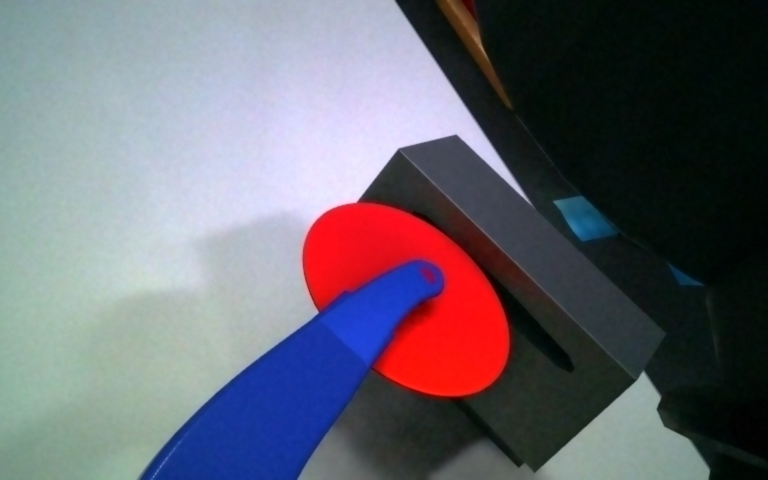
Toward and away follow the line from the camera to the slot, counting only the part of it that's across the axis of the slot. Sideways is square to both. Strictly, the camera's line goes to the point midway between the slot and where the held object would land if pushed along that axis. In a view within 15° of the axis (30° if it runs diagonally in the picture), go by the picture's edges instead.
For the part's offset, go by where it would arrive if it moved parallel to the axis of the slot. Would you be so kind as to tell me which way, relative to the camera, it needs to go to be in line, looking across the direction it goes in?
Toward the camera
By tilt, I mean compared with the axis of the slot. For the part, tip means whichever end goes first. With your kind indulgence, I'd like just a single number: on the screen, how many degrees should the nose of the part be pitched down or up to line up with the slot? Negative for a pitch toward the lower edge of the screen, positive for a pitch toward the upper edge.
-15.8°
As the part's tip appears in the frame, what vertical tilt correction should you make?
Tip tilted down
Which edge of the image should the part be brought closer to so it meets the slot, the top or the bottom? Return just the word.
bottom
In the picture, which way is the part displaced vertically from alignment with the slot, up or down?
Up
